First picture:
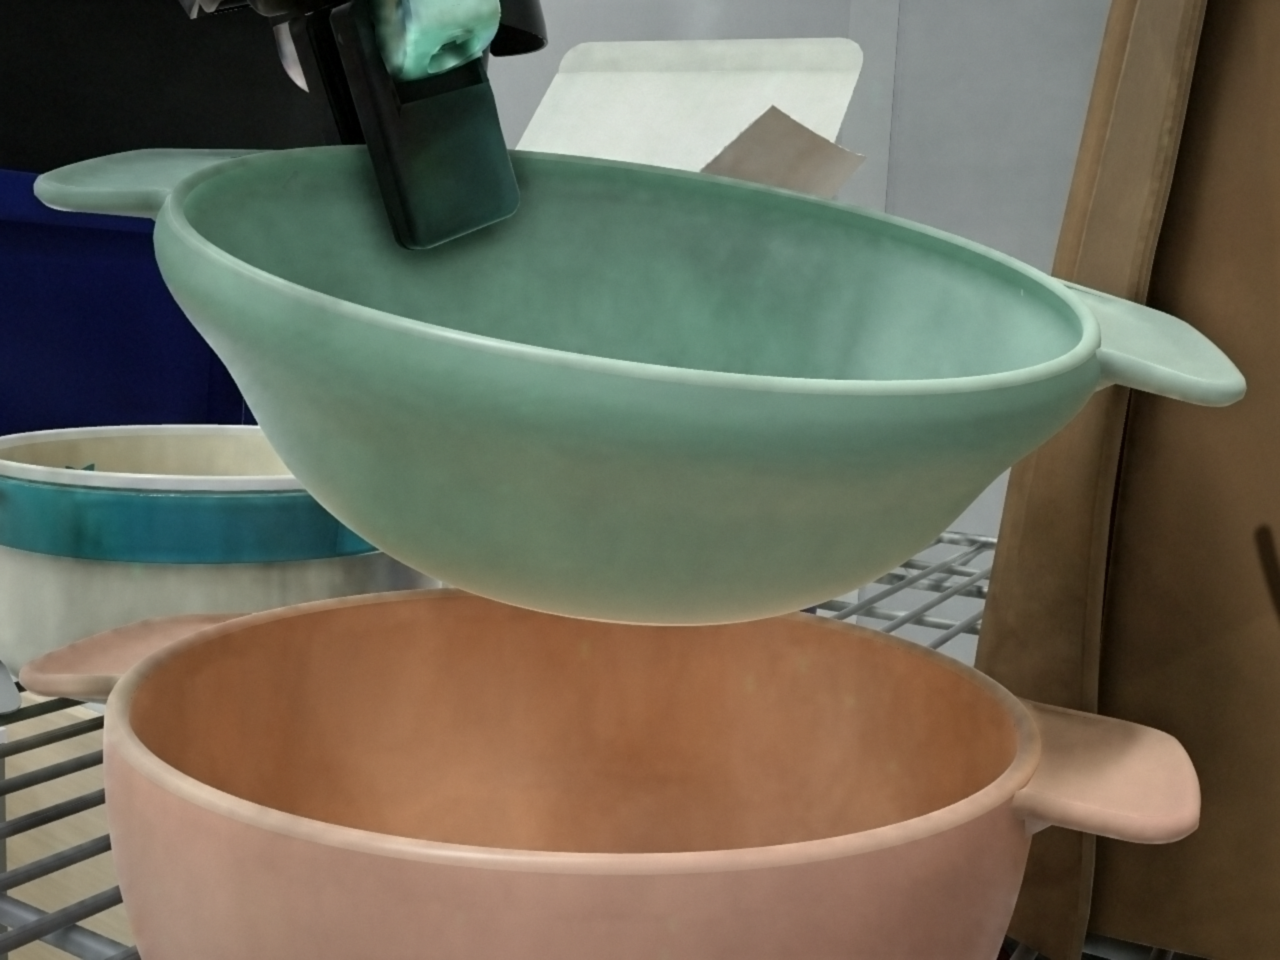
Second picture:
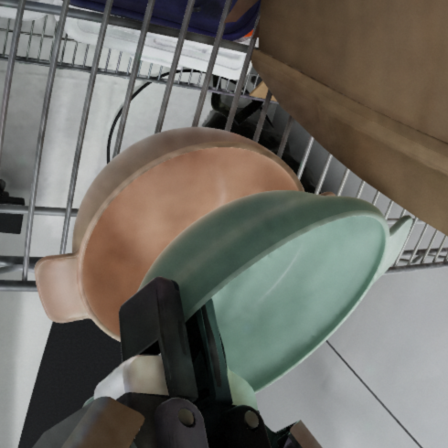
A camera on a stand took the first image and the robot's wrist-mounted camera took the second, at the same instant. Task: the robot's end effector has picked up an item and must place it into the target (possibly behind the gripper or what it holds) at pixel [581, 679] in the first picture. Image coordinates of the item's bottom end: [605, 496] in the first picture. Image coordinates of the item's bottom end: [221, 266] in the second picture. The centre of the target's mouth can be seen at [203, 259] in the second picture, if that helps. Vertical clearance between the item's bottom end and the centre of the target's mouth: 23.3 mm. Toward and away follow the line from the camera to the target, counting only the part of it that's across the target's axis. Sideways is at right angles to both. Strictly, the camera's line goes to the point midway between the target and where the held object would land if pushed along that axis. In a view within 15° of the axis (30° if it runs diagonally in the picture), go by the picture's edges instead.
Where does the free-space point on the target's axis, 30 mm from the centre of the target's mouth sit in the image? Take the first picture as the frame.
[590, 459]
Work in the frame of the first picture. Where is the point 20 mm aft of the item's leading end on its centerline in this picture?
[623, 363]
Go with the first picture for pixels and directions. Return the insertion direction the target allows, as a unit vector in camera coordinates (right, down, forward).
[-0.05, 0.99, 0.13]
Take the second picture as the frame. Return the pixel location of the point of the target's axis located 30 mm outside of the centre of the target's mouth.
[231, 298]
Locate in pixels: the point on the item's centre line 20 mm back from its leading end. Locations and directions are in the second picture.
[248, 300]
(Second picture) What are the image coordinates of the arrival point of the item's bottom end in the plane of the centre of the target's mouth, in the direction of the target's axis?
[200, 237]
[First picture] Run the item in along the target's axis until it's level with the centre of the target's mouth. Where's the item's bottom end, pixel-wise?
[598, 653]
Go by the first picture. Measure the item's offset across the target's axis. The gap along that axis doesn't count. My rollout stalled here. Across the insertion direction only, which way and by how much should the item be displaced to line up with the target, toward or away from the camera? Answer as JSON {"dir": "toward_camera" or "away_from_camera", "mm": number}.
{"dir": "toward_camera", "mm": 13.4}
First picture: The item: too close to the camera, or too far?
Too far
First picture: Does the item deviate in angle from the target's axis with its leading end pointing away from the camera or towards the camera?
away
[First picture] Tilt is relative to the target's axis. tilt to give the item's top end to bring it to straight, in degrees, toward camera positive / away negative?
-14.9°
